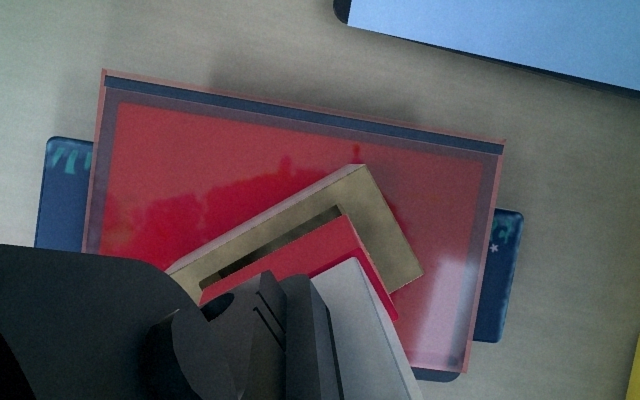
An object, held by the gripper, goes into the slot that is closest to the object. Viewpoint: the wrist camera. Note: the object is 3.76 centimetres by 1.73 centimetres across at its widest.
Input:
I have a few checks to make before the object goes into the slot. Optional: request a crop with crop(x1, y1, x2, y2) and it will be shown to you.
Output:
crop(150, 60, 490, 400)
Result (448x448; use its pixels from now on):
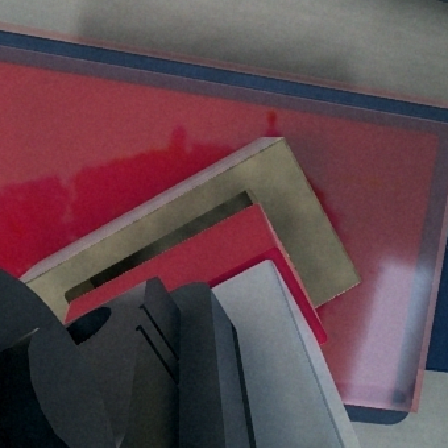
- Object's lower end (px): x=186, y=291
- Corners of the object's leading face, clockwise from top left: x=68, y=301, x=257, y=200, x=301, y=280, x=119, y=375

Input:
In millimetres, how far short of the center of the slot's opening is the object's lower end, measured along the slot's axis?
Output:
Can't tell exactly when looking along the axis: about 0 to 13 mm. A look from the side would help.
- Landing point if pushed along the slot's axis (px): x=186, y=285

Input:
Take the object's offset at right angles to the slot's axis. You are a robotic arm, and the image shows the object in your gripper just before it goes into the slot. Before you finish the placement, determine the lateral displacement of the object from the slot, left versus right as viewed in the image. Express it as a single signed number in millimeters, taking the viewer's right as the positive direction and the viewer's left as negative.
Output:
+0.7 mm

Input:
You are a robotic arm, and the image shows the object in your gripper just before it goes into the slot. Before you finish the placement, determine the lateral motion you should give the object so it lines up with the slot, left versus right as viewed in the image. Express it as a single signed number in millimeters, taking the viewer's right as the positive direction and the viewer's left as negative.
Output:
-0.7 mm

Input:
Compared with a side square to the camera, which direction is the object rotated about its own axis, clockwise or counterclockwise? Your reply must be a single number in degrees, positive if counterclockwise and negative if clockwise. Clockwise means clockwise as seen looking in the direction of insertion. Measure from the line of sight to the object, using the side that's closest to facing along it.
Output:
27

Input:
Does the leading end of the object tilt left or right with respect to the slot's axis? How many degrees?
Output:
Left, 1 deg

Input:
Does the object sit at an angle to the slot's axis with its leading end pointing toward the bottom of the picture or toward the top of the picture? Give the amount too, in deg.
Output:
Up, 12 deg

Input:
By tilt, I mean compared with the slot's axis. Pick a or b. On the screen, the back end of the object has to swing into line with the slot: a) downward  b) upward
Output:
b
